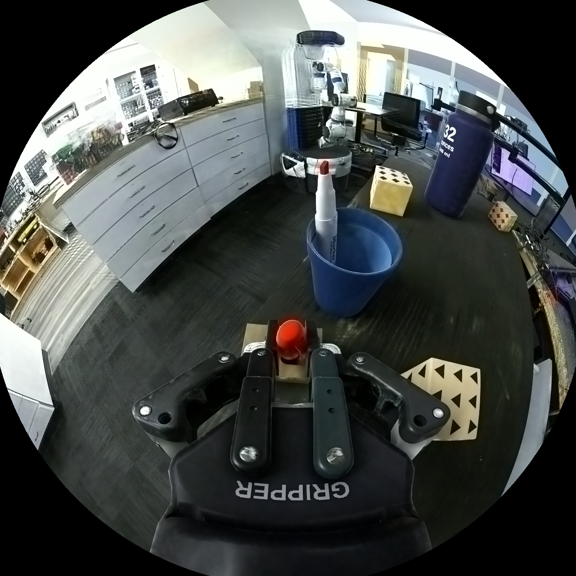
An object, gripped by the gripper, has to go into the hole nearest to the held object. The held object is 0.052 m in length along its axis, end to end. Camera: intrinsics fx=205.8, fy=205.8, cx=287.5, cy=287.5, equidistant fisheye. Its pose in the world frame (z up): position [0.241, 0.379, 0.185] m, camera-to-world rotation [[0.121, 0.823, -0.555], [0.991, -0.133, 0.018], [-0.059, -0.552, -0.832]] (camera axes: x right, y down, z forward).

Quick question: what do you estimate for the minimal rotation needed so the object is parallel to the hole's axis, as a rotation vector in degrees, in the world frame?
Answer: [0, -6, 0]
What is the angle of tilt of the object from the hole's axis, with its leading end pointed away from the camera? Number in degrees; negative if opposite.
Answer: 6
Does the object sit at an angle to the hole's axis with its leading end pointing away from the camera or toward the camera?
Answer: away
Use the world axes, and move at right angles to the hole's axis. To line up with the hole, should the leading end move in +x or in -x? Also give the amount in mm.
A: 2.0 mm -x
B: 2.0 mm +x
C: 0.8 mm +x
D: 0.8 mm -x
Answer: B
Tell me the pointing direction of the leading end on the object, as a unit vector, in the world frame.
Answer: [-0.10, 0.01, -0.99]
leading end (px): (294, 349)
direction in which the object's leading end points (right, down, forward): [0.05, 0.46, 0.89]
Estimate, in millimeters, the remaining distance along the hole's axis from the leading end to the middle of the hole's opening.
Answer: Hard to tell at this size: about 0 to 13 mm. A closer look would help.
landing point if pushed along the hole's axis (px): (294, 350)
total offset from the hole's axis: 2.0 mm
